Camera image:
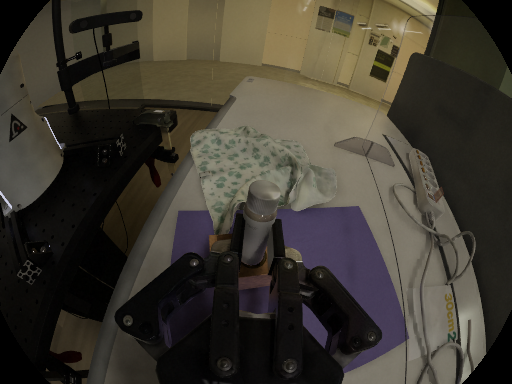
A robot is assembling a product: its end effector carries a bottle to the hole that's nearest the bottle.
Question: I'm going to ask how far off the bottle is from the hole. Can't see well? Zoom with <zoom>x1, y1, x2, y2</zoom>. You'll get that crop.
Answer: <zoom>170, 170, 320, 320</zoom>
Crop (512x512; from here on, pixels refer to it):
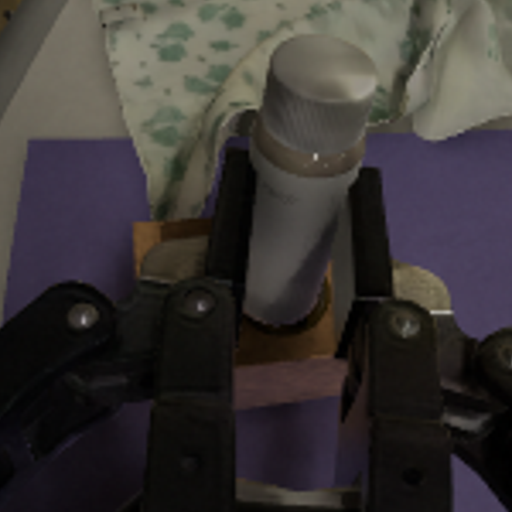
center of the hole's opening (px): [281, 290]
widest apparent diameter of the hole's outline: 89 px
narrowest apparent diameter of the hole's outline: 79 px
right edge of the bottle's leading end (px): [315, 300]
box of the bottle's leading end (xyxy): [231, 255, 316, 327]

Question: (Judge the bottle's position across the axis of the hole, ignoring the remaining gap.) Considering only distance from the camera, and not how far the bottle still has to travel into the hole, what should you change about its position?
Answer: Move it farther from the camera

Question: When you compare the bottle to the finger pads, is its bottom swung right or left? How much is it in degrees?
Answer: 0°
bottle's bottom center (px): [274, 290]
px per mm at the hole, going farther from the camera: 3.0
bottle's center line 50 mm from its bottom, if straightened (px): [297, 194]

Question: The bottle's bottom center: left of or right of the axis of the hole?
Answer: left

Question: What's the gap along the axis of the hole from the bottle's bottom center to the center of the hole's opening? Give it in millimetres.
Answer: Can't tell exactly at this size: about 3 to 25 mm. A closer look would settle it.
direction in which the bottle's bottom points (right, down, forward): [-0.14, 0.77, 0.62]

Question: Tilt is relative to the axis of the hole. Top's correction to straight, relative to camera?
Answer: 9° toward the camera.

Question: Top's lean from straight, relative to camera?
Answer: 9° away from the camera.
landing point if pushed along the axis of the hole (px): [268, 314]
